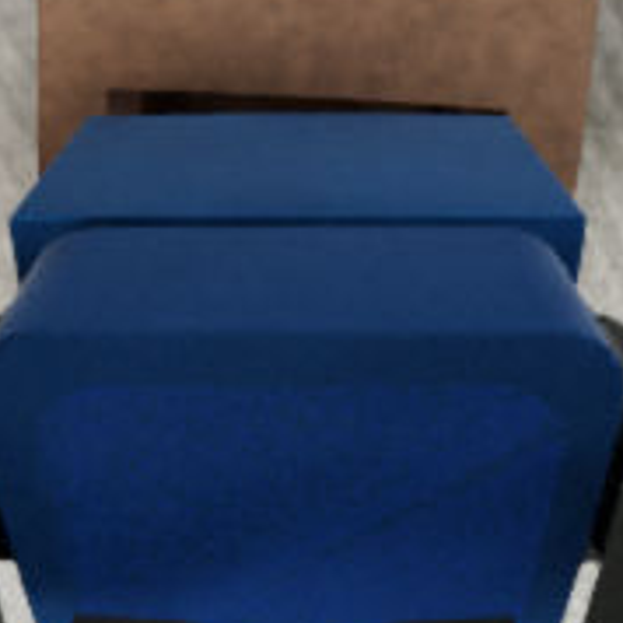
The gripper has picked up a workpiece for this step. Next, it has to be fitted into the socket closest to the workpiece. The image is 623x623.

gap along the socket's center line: 0.73 cm
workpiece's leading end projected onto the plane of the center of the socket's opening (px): [297, 286]
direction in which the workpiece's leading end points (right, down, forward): [0.00, -0.44, 0.90]
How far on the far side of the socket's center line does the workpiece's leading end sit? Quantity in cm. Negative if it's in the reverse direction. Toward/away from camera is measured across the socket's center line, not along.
-0.03
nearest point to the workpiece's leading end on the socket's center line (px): [298, 304]
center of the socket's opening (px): [297, 288]
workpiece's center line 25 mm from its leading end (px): [298, 394]
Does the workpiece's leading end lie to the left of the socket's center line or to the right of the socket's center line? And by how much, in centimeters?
0.00 cm
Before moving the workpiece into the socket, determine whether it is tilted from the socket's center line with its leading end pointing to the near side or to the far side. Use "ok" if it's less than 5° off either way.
near side
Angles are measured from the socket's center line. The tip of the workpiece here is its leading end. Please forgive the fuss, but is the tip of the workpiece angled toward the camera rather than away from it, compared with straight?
Yes
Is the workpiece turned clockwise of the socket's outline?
No.
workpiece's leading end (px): [298, 302]
